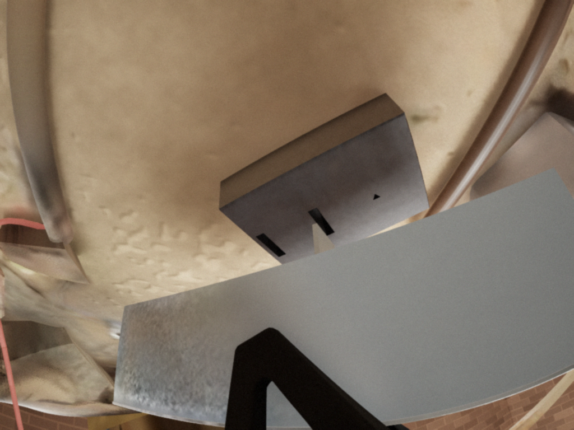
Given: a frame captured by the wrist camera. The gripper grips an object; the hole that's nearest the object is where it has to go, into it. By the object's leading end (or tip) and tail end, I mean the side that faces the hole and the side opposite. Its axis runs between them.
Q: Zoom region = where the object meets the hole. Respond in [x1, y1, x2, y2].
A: [230, 140, 520, 430]
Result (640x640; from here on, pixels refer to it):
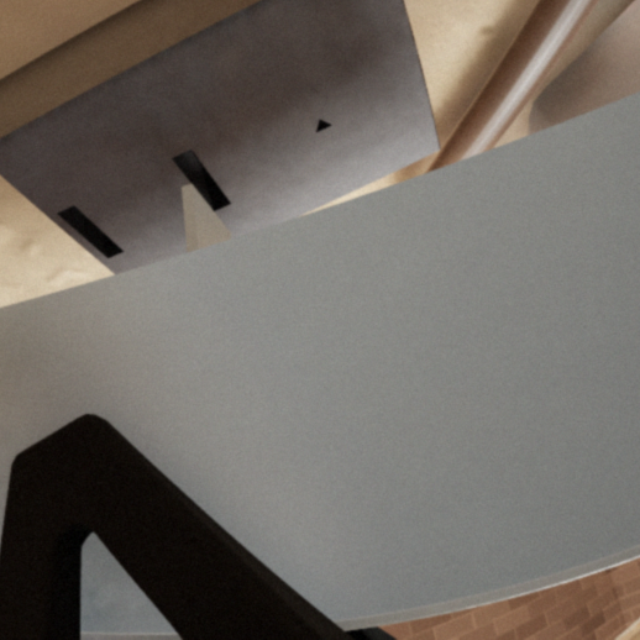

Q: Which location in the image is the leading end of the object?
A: [207, 210]

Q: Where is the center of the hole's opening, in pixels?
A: [203, 182]

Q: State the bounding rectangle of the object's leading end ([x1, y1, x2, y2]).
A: [181, 183, 230, 234]

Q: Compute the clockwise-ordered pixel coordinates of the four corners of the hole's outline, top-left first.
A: [171, 158], [190, 149], [231, 203], [213, 211]

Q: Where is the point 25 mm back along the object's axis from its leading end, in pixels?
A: [218, 302]

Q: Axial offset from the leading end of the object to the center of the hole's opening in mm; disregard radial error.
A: 16 mm

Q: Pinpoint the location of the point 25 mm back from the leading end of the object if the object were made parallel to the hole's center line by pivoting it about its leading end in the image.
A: [229, 297]

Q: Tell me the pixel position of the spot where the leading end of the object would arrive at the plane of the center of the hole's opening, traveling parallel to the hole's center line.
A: [194, 162]

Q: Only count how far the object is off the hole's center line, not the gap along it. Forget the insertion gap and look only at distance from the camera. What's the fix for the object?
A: Move it away from the camera.

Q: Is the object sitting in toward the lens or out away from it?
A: in

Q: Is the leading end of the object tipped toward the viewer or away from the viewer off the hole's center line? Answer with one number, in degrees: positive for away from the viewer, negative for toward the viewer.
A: -3

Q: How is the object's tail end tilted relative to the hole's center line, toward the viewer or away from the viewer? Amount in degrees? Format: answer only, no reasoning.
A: 3 degrees away

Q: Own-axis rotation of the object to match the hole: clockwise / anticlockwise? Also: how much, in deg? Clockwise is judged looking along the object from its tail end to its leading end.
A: 0 degrees

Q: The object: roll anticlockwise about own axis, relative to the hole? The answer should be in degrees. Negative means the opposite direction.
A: 0

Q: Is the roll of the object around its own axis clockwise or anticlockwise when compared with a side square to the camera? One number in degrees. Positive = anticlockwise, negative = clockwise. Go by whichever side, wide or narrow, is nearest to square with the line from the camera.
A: 19
